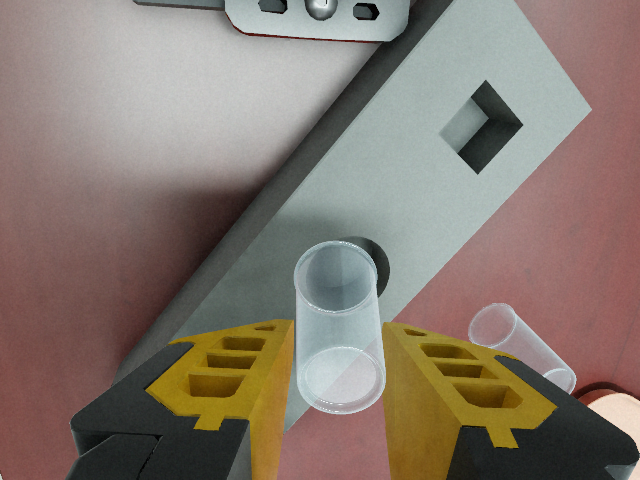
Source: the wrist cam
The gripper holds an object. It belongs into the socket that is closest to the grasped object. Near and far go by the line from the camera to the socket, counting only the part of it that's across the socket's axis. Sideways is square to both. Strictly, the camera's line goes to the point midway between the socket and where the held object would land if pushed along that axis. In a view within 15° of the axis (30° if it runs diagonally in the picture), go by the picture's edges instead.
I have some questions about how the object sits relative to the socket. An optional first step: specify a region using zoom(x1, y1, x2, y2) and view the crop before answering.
zoom(200, 150, 470, 420)
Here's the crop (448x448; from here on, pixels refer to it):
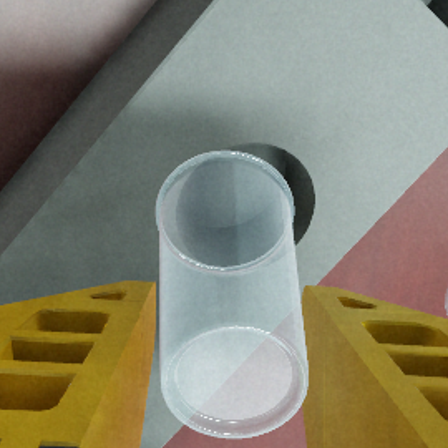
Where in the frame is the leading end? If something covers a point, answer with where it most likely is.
(224, 212)
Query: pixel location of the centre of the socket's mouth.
(246, 209)
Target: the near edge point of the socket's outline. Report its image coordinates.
(216, 152)
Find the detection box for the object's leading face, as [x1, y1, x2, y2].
[155, 149, 293, 269]
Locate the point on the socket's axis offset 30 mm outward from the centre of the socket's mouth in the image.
(284, 275)
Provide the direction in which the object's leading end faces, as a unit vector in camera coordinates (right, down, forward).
[0.01, -0.41, 0.91]
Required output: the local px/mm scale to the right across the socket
4.0
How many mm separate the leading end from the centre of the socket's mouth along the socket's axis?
8.8 mm
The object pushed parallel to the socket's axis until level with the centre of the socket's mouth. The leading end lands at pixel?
(216, 195)
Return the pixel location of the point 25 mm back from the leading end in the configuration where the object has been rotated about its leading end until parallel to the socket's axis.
(253, 269)
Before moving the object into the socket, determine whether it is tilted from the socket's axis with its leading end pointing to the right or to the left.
Right
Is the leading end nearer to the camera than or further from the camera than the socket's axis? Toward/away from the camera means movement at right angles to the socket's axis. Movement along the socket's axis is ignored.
Nearer
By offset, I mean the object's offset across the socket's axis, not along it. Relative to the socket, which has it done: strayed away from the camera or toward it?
toward
